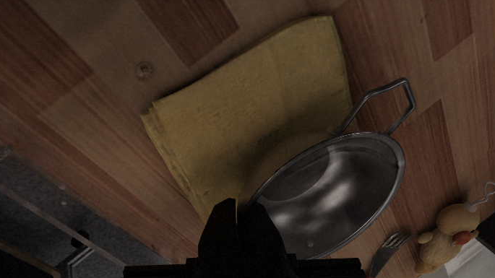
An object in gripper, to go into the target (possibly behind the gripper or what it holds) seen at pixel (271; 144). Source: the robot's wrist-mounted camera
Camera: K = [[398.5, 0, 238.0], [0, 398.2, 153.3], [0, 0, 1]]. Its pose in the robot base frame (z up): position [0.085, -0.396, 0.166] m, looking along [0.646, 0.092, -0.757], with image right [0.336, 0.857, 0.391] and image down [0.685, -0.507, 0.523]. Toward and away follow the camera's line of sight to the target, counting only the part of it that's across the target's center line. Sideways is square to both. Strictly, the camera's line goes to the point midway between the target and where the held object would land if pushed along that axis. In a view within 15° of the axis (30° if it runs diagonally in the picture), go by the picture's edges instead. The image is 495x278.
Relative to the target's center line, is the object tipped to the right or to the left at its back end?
Left
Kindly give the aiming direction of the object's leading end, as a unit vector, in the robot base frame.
[-0.13, 0.05, -0.99]
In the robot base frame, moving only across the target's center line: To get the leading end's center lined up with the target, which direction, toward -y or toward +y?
-y
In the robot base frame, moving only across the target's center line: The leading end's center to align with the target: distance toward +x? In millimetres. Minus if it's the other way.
-21
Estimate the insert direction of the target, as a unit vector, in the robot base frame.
[0.00, 0.00, -1.00]
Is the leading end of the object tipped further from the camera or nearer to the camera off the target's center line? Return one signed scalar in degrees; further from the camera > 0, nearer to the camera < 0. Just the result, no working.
-7
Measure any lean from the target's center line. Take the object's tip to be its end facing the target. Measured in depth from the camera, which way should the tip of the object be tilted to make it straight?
Away from the camera
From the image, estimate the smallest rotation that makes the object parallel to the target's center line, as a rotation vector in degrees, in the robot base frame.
[-3, -8, 0]
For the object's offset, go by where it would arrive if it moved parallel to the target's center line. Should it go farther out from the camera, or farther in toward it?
Farther in toward the camera, 22 mm.
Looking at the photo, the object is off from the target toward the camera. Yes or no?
No
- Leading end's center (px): [293, 171]
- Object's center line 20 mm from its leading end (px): [312, 196]
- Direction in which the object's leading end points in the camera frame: [-0.39, -0.63, 0.67]
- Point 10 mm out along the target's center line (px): [280, 154]
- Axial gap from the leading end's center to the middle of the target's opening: 5 mm
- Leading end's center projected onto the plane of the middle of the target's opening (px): [289, 166]
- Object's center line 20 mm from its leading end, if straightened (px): [312, 192]
